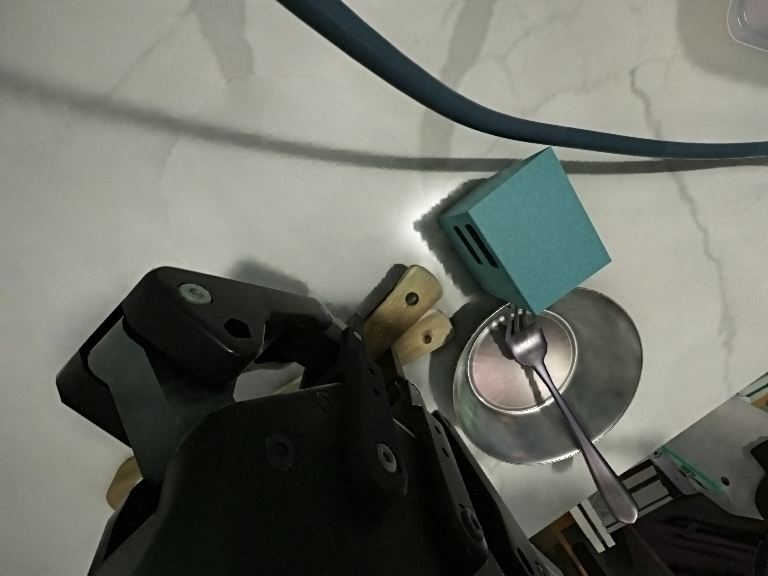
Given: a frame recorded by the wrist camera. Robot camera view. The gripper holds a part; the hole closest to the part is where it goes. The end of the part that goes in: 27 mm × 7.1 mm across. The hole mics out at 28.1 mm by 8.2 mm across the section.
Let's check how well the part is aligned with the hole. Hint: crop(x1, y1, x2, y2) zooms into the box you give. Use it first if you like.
crop(300, 160, 520, 380)
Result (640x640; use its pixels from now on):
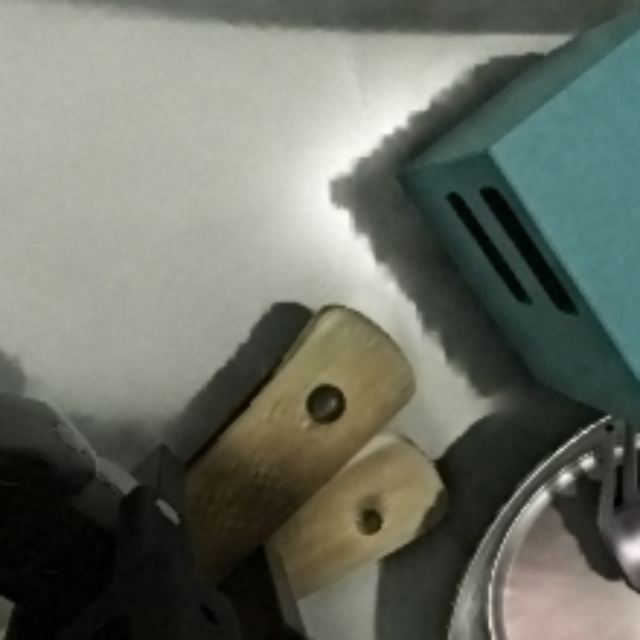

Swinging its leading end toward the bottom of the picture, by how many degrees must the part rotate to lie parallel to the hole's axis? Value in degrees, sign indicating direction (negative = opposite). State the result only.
+8

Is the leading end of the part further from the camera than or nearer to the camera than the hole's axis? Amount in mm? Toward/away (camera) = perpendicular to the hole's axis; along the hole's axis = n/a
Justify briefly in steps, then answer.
Leading end at (385,333), hole at (489,249)
Gap along the axis ≈ 26.0 mm
Pushed straight in, it lands at (487,254)
Its miss has a component of 4.2 px further from the camera
Scale that way ≈ 1.55 px/mm
Offset = 4.2 / 1.55 = 2.7 mm
=> further, 2.7 mm

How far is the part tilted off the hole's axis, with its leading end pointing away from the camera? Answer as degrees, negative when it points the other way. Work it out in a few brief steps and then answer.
If it were straight, the part would be seen about 83° from end-on
It's seen about 84° from end-on
Its rear end leans 84 - 83 = 1° further from the camera, so its leading end points nearer to the camera
=> -1
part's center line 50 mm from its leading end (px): (220,502)
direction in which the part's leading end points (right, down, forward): [0.69, -0.72, -0.08]
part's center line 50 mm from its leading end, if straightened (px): (198,478)
